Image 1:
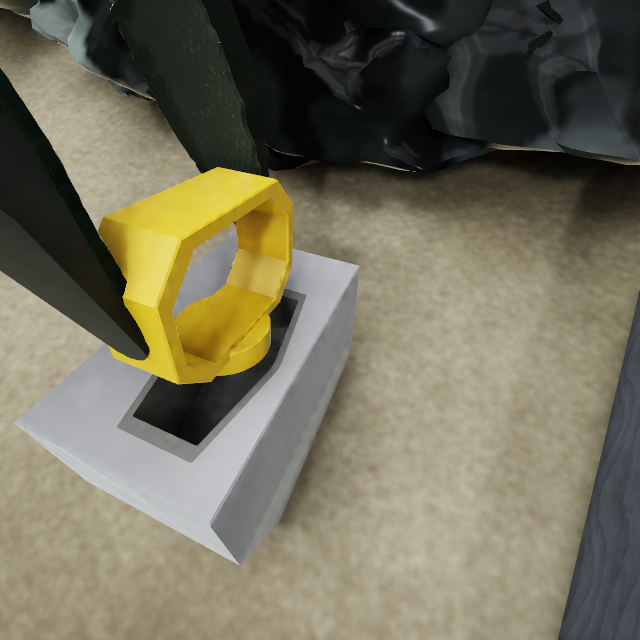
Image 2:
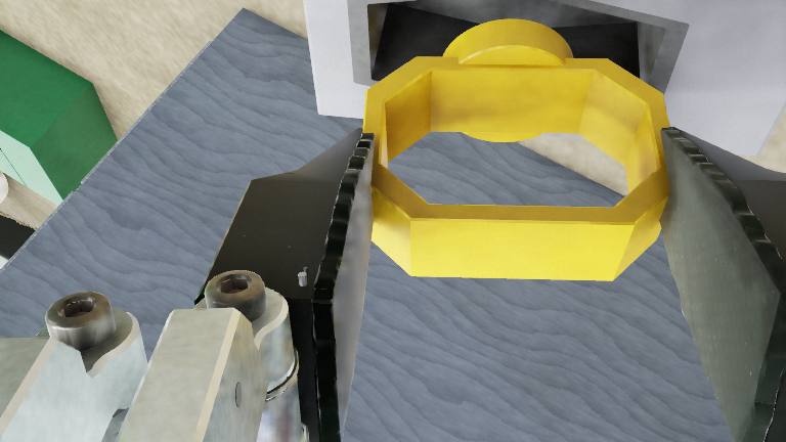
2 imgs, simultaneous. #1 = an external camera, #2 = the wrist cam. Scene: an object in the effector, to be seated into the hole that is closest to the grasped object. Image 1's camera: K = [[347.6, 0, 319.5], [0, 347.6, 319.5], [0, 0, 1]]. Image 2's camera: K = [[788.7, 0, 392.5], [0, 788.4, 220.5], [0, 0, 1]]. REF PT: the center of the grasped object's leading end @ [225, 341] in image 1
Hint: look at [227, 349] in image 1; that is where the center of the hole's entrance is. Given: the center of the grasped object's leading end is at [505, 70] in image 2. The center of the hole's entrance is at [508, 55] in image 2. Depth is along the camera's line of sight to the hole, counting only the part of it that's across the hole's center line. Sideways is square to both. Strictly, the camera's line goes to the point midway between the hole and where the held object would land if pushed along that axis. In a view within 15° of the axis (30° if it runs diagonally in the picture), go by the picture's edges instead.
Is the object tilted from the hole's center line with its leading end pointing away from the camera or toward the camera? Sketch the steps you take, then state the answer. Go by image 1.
Leading end at [225, 341]
30 mm back along its center line: [209, 238]
If it were straight, that would be at [198, 244]
The difference has a component of 5.0 px away from the camera
At about 2.6 px/mm, that's 5.0 / 2.6 = 1.9 mm
Its tail end leans asin(1.9 / 30) = 4° that way, so its leading end points toward the camera
=> toward
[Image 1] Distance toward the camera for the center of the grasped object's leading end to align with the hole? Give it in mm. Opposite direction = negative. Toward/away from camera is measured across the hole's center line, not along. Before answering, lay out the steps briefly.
Image 1: leading end at [225, 341], hole at [227, 349]
Image 2: leading end at [505, 70], hole at [508, 55]
Let g be the gap along the axis, d the offset away from image 1's camera, and s the offset to the right in image 1
s ≈ -0.1 mm
In image 1 it looks 2.2 mm out along the axis: 0.67 g + 0.74 d = 2.2
In image 2 it looks 2.5 mm out along the axis: 0.67 g - 0.5 d + 0.55 s = 2.5
Solving: g = 3.6 mm, d = -0.3 mm
=> -0.3
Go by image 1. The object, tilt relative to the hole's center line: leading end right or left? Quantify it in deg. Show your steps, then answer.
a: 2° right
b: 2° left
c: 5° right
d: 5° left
Leading end at [225, 341]
30 mm back along its center line: [209, 238]
If it were straight, that would be at [198, 244]
The difference has a component of 12.2 px right
At about 5.02 px/mm, that's 12.2 / 5.02 = 2.4 mm
Its tail end leans asin(2.4 / 30) = 5° that way, so its leading end points left
=> d
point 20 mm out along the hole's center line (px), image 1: [212, 294]
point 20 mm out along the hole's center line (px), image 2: [501, 137]
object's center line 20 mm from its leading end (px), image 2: [510, 155]
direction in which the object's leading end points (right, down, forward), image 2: [0.04, -0.82, 0.57]
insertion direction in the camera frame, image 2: [0.14, -0.80, 0.58]
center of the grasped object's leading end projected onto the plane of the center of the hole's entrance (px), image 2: [507, 56]
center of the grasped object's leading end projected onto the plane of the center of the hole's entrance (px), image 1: [227, 350]
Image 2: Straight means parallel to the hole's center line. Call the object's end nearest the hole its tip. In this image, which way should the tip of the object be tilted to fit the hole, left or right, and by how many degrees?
Right, 6 degrees
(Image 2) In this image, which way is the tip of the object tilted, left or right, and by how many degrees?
Left, 6 degrees
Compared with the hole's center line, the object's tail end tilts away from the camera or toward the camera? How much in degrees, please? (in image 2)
away, 1°
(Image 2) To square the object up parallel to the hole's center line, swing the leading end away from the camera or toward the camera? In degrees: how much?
away, 1°
